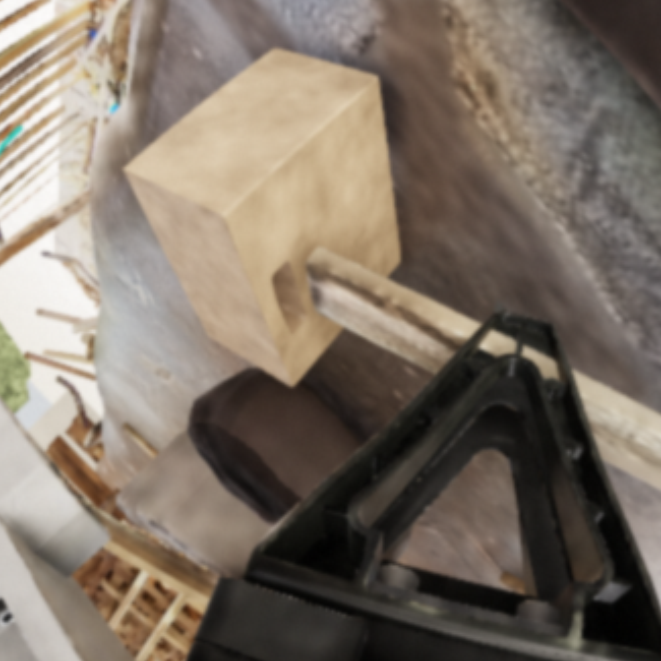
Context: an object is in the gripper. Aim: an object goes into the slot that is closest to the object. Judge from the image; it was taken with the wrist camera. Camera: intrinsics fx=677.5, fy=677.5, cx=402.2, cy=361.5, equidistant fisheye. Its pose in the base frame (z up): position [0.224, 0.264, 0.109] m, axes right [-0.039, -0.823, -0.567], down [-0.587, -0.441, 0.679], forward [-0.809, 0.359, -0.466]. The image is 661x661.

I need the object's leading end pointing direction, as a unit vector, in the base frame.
[0.09, 0.99, 0.07]

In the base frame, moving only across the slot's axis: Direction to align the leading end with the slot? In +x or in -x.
-x

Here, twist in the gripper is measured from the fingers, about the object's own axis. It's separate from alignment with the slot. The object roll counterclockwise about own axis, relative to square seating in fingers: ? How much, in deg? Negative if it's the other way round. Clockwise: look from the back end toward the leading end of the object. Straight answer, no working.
6

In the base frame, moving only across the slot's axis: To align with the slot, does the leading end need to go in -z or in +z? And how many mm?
6 mm +z

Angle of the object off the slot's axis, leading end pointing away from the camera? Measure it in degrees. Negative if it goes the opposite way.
-6

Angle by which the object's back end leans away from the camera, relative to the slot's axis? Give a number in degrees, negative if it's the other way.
6

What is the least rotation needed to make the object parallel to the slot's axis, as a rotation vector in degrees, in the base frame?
[-4, 0, 5]

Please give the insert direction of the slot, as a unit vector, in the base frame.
[0.00, 1.00, 0.00]

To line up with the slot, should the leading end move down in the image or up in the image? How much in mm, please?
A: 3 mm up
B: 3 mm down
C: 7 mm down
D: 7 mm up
C

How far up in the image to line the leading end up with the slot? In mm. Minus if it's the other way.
-7

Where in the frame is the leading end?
(316, 281)

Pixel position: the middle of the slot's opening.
(289, 299)

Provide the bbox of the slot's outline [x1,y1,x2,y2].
[272, 261, 306, 333]

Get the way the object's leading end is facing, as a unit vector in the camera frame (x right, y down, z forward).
[-0.86, -0.44, 0.25]

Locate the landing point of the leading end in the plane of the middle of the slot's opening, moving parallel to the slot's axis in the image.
(303, 274)

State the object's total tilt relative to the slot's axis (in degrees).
6
